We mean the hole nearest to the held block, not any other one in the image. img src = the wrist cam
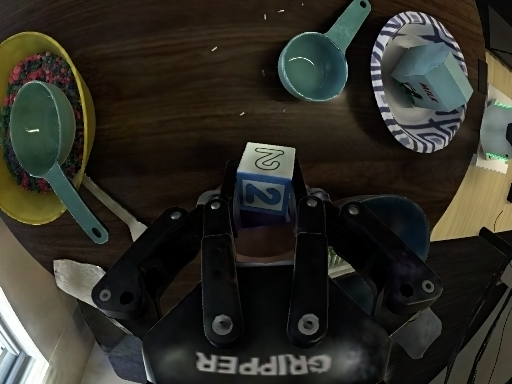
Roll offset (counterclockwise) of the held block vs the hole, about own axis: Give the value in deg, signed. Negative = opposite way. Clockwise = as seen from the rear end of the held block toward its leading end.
-19
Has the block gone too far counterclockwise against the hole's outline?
No
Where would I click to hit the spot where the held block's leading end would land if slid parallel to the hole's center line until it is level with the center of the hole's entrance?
(266, 206)
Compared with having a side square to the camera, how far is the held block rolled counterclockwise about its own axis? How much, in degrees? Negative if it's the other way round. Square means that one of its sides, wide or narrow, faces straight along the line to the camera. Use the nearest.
-6
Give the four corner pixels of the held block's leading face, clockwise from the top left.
(247, 177), (290, 182), (286, 216), (237, 209)
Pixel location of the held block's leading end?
(265, 195)
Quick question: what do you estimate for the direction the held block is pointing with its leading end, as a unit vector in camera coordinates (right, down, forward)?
[-0.01, 0.71, 0.70]
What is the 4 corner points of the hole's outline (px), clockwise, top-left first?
(236, 193), (279, 187), (290, 221), (241, 229)
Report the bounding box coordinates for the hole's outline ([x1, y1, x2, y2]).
[236, 187, 290, 229]
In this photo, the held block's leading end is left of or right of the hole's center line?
right
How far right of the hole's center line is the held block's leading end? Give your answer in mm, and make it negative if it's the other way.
2.8
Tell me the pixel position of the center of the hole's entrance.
(262, 206)
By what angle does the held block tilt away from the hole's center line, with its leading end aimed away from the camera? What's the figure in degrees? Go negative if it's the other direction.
2
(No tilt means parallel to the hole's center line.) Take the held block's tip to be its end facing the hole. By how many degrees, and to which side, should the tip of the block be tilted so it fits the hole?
4° to the right
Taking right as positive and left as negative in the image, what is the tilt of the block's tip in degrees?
-4°
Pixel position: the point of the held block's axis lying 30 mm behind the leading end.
(267, 158)
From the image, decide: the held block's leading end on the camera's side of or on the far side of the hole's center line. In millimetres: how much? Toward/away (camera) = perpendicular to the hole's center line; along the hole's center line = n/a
camera's side, 0.2 mm
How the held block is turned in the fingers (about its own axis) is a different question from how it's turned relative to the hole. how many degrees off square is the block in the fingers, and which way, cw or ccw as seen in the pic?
10° cw
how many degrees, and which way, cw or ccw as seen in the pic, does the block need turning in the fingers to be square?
10° ccw
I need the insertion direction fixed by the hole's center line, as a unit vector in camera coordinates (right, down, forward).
[0.06, 0.73, 0.68]
